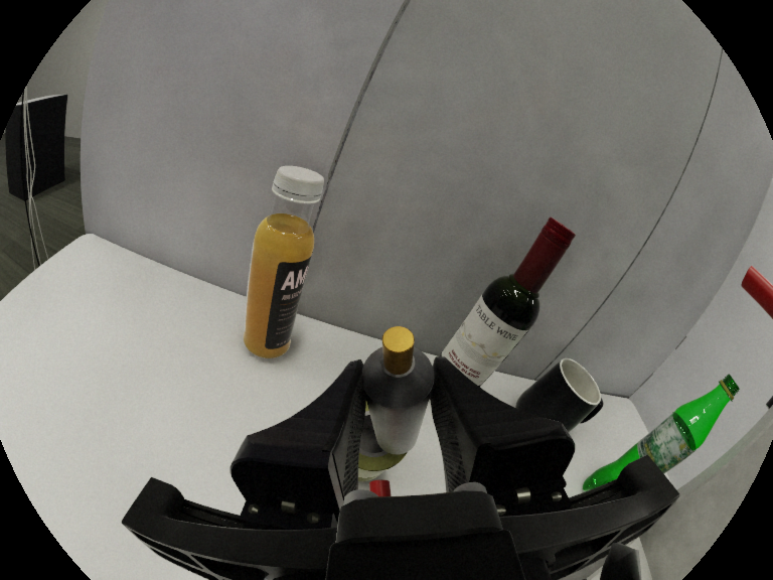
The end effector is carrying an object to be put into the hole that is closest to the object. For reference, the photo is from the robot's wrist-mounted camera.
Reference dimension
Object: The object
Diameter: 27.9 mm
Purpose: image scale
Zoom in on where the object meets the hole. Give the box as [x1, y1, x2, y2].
[340, 370, 520, 550]
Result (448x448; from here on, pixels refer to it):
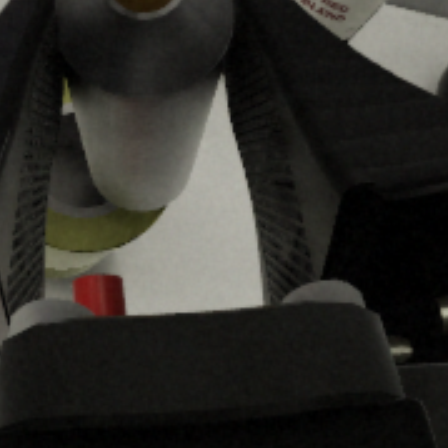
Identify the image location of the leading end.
[141, 164]
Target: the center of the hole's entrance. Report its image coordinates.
[82, 159]
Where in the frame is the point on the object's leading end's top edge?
[140, 117]
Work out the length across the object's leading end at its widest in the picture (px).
102 px
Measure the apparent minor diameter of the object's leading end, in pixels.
94 px
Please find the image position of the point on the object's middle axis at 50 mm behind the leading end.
[141, 110]
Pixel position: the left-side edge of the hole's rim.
[31, 155]
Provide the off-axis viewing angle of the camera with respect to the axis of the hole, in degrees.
16°
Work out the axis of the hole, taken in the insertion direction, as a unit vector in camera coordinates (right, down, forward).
[-0.18, 0.67, 0.72]
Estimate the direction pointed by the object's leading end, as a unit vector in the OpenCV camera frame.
[0.03, 0.68, 0.73]
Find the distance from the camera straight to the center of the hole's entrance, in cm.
20.7 cm
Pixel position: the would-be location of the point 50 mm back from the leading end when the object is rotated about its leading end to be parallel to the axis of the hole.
[191, 111]
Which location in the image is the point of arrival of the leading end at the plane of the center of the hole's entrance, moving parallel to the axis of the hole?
[136, 168]
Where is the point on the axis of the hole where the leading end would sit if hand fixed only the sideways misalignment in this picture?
[85, 154]
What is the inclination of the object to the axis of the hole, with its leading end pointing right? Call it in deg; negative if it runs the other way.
12
